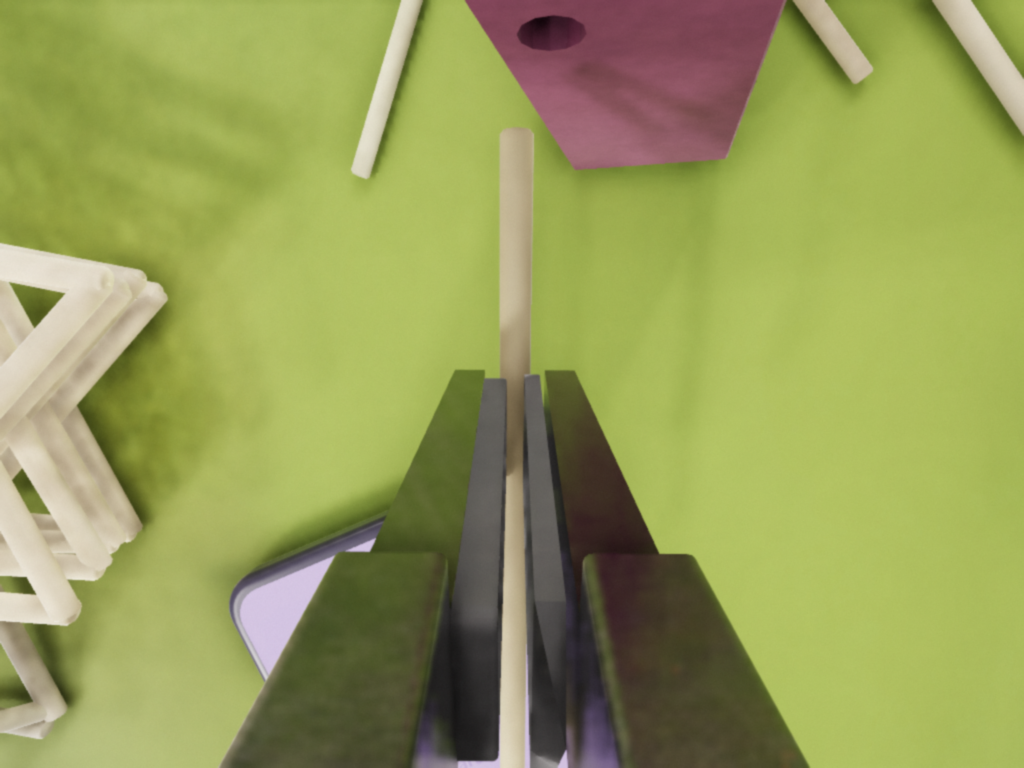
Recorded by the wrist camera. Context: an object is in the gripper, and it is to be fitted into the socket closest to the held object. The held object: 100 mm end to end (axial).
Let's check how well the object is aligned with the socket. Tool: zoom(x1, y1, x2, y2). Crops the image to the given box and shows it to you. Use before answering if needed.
zoom(230, 0, 770, 540)
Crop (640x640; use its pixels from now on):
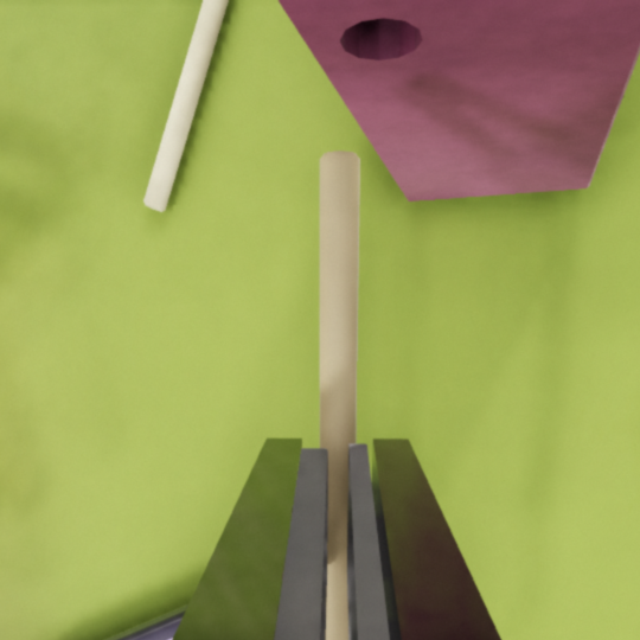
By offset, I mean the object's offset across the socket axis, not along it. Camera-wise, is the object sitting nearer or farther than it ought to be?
farther
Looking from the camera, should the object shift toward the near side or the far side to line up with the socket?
Near side
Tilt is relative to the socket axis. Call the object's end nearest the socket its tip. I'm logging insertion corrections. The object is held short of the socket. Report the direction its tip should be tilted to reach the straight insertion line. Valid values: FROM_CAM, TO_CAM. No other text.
FROM_CAM
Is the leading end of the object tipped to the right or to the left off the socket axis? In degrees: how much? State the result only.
1 degree right
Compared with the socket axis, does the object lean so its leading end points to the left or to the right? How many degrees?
1 degree right
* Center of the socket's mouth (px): [381, 40]
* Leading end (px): [339, 154]
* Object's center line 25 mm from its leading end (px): [338, 393]
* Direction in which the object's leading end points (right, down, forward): [0.01, -0.97, -0.25]
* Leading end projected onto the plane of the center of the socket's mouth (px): [339, 51]
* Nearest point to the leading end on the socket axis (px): [380, 146]
